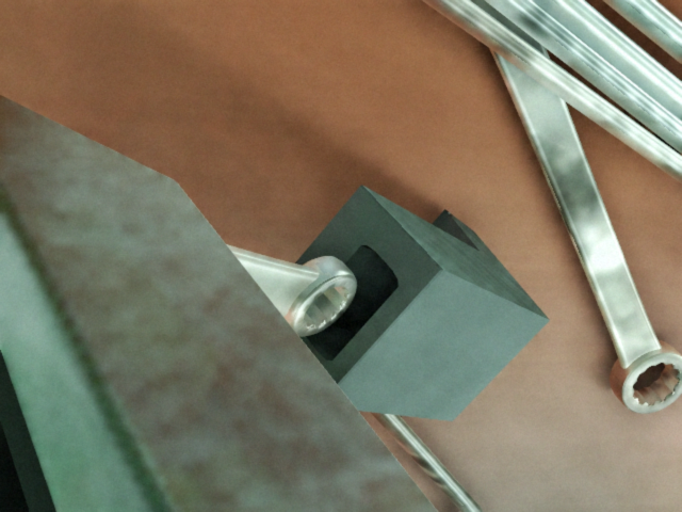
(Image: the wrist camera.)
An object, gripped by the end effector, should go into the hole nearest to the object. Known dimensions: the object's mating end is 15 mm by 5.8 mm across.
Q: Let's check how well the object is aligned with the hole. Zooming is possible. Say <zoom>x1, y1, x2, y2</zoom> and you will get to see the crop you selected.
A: <zoom>190, 210, 420, 440</zoom>
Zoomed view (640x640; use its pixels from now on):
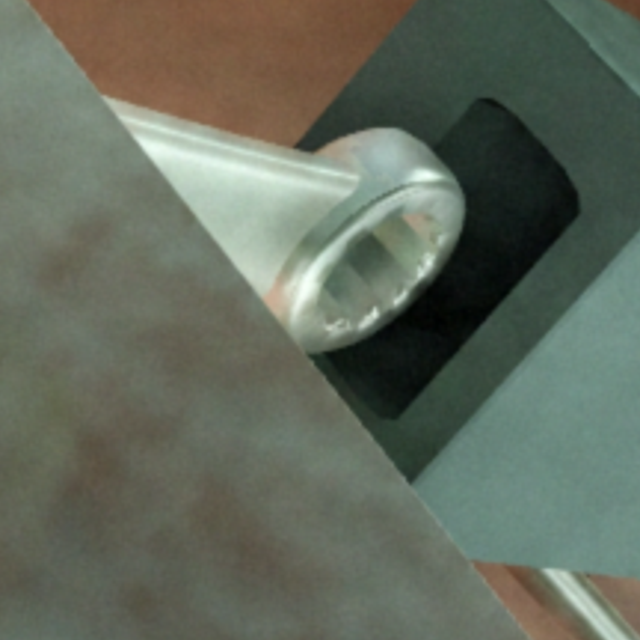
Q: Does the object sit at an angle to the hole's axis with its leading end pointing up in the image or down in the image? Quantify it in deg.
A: Up, 2 degrees
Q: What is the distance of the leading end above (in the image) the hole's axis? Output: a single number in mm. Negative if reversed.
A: -0.4
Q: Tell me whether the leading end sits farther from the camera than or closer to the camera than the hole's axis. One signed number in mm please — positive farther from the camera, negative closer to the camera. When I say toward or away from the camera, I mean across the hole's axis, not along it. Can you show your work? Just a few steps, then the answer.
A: Leading end at (410, 256), hole at (436, 258)
Gap along the axis ≈ 1.6 mm
Pushed straight in, it lands at (423, 260)
Its miss has a component of 12.0 px farther from the camera
Scale that way ≈ 12.54 px/mm
Offset = 12.0 / 12.54 = 1.0 mm
=> 1.0
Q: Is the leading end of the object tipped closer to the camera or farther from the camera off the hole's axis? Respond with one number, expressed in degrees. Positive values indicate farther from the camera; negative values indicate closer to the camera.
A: 5
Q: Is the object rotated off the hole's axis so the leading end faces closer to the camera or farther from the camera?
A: Farther
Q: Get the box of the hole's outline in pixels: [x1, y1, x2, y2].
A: [292, 84, 592, 433]
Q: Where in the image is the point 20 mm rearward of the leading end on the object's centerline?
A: (240, 213)
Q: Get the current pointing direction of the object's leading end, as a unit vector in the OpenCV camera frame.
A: [0.49, 0.17, 0.86]
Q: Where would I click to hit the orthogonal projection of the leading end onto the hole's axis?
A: (423, 253)
